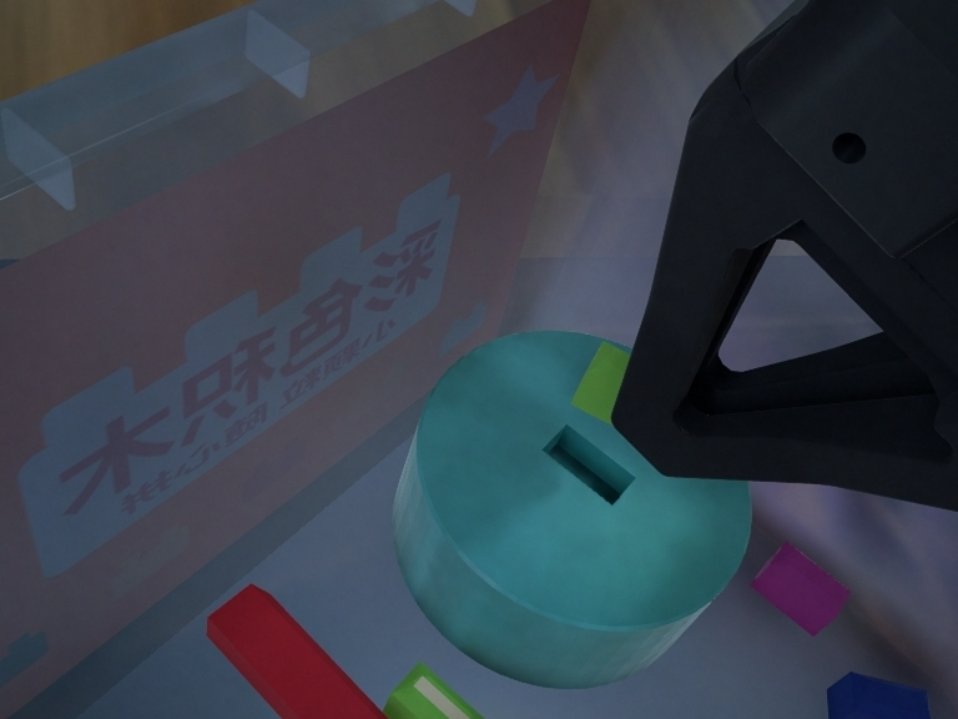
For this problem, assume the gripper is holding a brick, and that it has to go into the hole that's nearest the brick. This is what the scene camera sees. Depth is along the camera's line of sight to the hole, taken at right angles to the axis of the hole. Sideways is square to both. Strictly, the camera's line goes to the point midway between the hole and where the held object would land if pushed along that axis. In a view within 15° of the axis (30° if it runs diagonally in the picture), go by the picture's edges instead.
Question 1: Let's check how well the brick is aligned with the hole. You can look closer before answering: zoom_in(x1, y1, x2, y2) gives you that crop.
zoom_in(500, 350, 720, 570)
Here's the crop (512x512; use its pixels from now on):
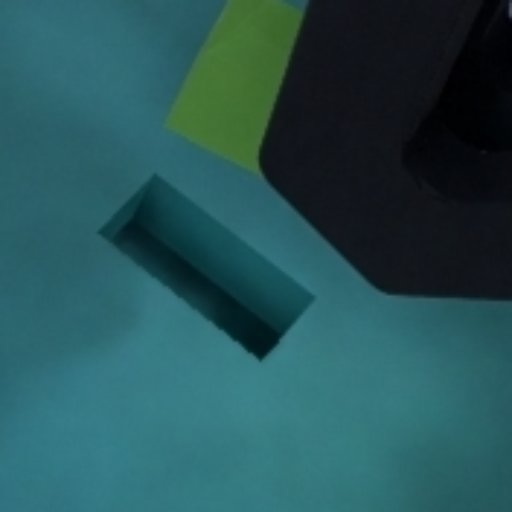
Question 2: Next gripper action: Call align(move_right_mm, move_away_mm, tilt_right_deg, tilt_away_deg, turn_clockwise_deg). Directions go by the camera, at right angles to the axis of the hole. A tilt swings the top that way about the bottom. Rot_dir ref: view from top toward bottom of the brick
align(0.4, 0.0, -2, 0, 15)
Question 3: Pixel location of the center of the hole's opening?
(207, 265)
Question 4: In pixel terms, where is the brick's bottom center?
(275, 139)
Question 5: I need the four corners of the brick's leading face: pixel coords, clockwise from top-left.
(197, 55), (385, 152), (356, 225), (163, 126)
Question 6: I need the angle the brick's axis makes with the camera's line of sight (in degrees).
41.6
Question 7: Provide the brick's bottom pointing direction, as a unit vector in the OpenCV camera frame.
[-0.25, 0.60, 0.76]
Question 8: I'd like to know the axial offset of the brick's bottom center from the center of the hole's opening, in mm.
17.8
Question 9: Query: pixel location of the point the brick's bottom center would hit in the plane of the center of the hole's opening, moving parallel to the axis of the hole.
(203, 263)
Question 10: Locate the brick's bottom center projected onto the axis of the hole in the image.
(279, 141)
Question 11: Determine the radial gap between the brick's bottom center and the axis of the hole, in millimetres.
0.4
